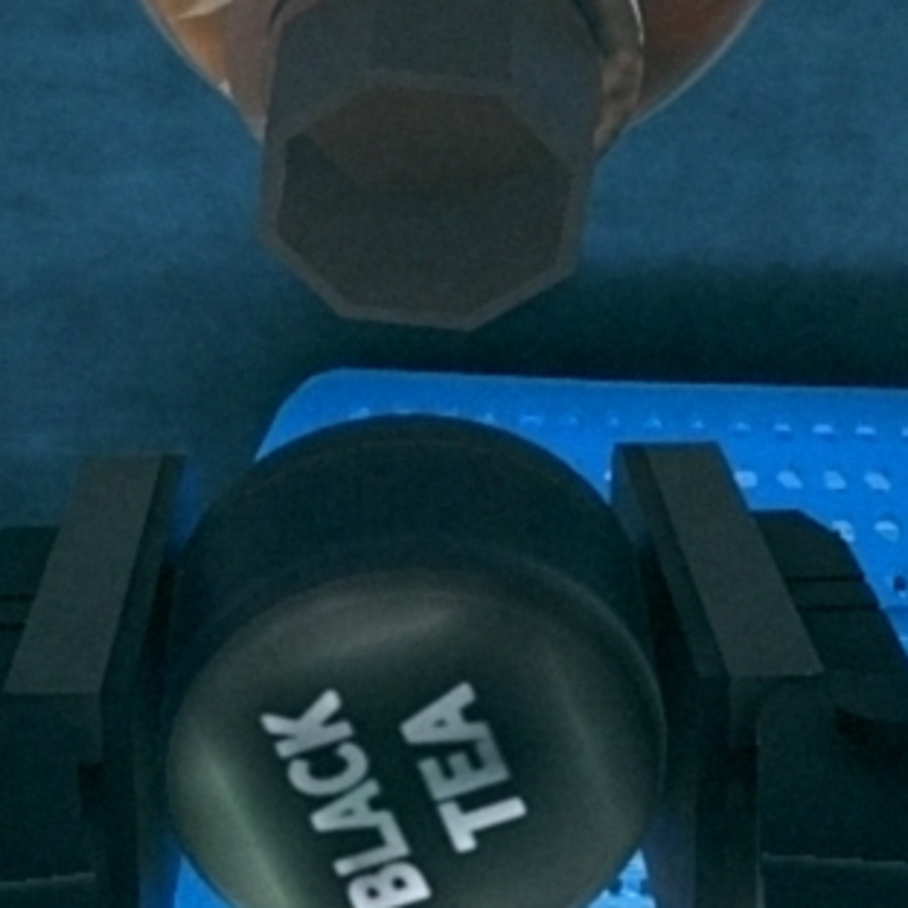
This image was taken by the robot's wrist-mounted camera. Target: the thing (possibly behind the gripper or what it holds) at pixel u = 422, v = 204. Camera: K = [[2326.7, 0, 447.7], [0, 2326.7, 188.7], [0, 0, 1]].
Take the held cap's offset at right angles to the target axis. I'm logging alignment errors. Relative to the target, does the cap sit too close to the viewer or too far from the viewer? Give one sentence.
It sits too far from the viewer.
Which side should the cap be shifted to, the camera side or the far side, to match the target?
The camera side, 9.4 mm.
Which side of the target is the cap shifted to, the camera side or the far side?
The far side, 9.4 mm.
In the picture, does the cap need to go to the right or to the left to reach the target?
It needs to go to the left.
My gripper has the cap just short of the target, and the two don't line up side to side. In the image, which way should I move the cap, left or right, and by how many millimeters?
Left, 0.9 mm
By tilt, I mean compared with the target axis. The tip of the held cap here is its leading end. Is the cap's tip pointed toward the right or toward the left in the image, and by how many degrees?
Toward the left, 3°
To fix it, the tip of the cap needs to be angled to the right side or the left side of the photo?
It needs to be angled to the right side.
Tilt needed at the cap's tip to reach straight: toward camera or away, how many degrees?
Toward, 16°
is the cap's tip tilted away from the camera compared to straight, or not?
yes
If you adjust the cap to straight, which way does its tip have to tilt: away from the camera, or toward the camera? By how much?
Toward the camera, 16 degrees
